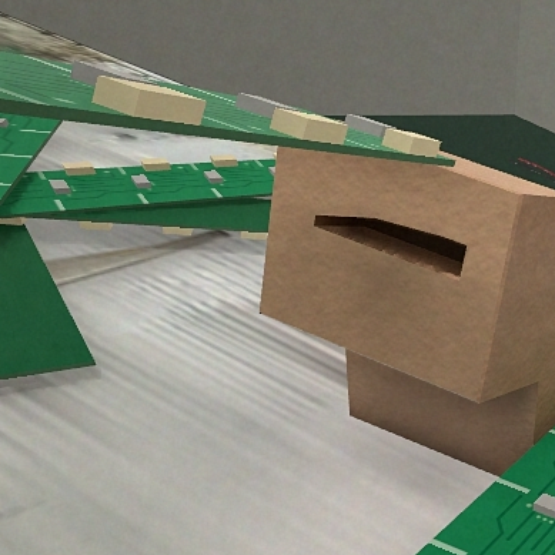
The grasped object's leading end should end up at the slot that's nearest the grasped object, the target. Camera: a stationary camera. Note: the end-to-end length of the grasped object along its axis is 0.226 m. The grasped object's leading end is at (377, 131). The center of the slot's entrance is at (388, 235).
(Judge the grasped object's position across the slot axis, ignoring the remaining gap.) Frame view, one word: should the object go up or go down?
down

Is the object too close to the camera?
Yes.

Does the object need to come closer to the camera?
No.

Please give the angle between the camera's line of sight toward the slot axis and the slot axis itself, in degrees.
39°

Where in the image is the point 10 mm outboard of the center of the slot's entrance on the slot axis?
(349, 235)

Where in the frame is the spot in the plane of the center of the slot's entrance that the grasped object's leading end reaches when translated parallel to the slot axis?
(410, 137)
